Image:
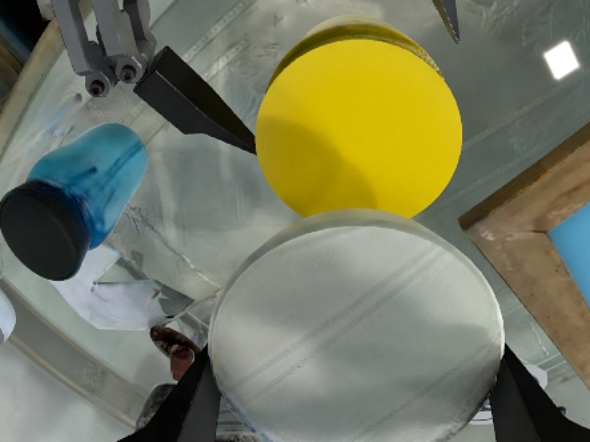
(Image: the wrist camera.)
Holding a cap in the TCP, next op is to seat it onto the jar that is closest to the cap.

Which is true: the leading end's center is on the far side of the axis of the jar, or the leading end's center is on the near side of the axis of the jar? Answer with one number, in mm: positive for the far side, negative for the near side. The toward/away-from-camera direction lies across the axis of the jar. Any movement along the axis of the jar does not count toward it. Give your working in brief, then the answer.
Leading end at (355, 331), jar at (359, 144)
Gap along the axis ≈ 34.6 mm
Pushed straight on, it lands at (354, 241)
Its miss has a component of 97.0 px to the far side
Scale that way ≈ 3.17 px/mm
Offset = 97.0 / 3.17 = 30.6 mm
Final answer: +30.6
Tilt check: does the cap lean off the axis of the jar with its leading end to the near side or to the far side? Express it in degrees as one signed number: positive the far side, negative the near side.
+21
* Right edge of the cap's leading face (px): (477, 324)
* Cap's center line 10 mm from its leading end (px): (356, 354)
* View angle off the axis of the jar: 23 degrees
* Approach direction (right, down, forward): [0.00, -0.54, 0.84]
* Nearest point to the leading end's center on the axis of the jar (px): (363, 219)
